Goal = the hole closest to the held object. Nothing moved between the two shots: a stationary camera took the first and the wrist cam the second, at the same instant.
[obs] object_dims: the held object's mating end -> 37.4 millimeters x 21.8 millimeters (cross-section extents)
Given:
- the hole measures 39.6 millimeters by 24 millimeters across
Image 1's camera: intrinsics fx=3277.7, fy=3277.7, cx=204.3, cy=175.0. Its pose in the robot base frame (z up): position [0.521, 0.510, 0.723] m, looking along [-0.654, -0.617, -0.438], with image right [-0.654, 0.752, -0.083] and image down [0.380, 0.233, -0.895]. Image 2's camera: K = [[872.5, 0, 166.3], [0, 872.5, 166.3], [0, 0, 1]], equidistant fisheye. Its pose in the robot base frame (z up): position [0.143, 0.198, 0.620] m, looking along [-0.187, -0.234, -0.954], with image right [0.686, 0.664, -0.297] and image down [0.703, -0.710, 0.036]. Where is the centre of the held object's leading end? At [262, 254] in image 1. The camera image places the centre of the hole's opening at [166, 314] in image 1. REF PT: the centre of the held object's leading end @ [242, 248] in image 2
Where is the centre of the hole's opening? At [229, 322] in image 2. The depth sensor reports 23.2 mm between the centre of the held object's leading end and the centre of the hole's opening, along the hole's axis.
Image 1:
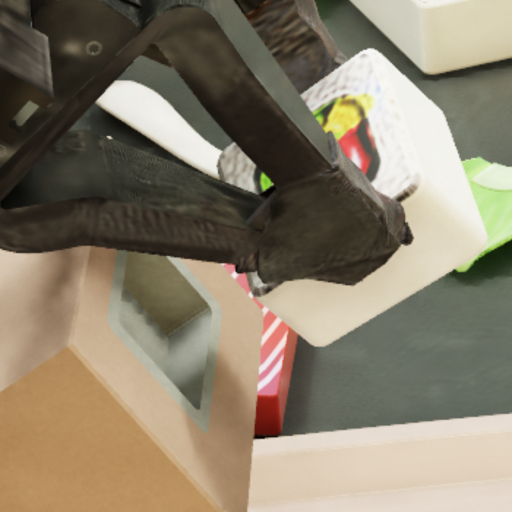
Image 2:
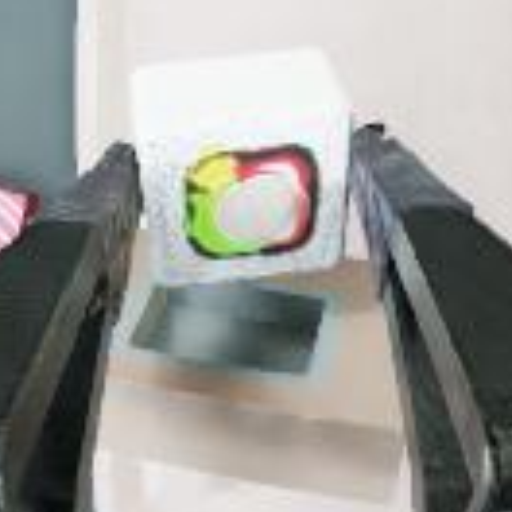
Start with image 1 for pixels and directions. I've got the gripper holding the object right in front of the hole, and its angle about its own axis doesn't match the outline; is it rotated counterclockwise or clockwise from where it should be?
It's rotated 23° counterclockwise from where it should be.

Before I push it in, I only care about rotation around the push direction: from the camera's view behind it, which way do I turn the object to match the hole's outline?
Clockwise

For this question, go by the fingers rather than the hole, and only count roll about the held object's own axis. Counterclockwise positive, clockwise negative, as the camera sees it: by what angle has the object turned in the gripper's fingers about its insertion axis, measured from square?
10°

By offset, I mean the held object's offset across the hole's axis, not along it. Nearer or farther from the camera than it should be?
nearer

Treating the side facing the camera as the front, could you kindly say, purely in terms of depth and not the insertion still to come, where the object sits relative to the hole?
In front of it

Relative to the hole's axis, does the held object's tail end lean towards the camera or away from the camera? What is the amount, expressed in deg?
0°
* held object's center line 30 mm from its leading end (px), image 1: [397, 167]
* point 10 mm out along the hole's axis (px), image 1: [208, 285]
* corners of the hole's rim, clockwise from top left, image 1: [133, 218], [212, 308], [200, 414], [116, 320]
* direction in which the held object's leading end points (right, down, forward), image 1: [-0.79, 0.52, 0.31]
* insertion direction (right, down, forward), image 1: [-0.78, 0.54, 0.32]
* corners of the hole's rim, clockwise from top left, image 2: [160, 272], [327, 298], [306, 378], [126, 346]
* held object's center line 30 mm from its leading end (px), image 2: [239, 122]
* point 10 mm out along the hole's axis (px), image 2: [227, 290]
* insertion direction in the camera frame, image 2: [0.08, 0.81, 0.59]
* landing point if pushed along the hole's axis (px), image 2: [245, 327]
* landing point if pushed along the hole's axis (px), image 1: [162, 322]

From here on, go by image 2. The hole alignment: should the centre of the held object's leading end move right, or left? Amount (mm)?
left, 3 mm

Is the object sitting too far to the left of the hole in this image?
No
